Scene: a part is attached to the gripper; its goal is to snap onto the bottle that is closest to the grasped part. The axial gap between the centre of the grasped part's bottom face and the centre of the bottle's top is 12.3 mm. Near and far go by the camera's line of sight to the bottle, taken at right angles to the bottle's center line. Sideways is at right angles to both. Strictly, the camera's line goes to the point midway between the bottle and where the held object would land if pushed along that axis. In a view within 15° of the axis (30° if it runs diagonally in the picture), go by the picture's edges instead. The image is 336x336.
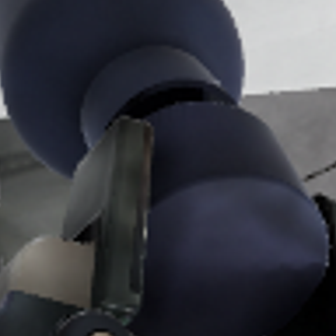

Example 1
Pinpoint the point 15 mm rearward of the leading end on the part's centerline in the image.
x=206, y=228
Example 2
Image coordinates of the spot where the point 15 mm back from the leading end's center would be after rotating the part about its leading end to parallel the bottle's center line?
x=217, y=224
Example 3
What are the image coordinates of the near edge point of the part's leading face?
x=148, y=112
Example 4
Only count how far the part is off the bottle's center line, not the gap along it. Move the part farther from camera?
No
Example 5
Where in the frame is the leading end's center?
x=192, y=184
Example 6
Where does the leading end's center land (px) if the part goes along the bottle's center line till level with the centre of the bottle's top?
x=175, y=156
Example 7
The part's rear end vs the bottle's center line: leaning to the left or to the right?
left
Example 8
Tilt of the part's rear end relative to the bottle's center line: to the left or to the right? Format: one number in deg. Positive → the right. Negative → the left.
-8.7
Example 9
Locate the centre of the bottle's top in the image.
x=175, y=150
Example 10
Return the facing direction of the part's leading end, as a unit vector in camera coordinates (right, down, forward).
[-0.18, -0.41, 0.90]
